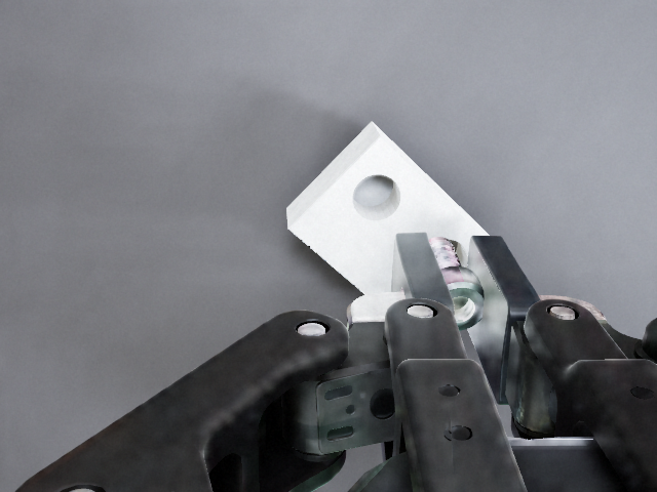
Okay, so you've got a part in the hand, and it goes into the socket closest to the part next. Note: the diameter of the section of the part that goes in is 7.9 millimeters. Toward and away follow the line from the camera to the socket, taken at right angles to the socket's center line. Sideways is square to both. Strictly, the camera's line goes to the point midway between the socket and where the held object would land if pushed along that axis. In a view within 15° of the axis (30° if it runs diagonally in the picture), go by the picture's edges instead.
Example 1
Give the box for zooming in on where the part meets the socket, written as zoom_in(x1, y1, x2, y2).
zoom_in(350, 190, 500, 340)
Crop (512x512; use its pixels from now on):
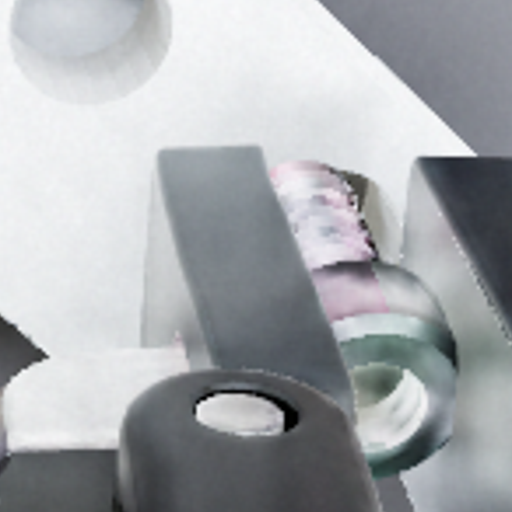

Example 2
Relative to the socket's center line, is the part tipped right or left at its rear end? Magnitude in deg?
left, 5 degrees

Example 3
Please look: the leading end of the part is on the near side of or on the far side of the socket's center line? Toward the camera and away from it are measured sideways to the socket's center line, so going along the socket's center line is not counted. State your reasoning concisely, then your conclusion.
Leading end at (297, 208), socket at (324, 242)
Gap along the axis ≈ 5.4 mm
Pushed straight in, it lands at (281, 180)
Its miss has a component of 75.6 px to the near side
Scale that way ≈ 12.52 px/mm
Offset = 75.6 / 12.52 = 6.0 mm
Answer: near side

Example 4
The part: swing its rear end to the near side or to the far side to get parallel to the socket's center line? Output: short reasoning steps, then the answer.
If it were straight, the part would be seen about 26° from end-on
It's seen about 34° from end-on
Its rear end leans 34 - 26 = 8° to the far side, so its leading end points to the near side
Answer: near side

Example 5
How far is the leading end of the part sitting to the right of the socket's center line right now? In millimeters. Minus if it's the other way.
-0.5
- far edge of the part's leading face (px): (321, 249)
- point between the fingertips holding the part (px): (314, 281)
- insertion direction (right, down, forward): [-0.08, -0.38, 0.92]
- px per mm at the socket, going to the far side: 12.4
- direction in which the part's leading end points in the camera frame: [-0.06, -0.52, 0.85]
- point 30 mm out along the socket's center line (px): (435, 435)
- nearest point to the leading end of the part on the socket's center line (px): (342, 272)
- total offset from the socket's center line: 6.1 mm
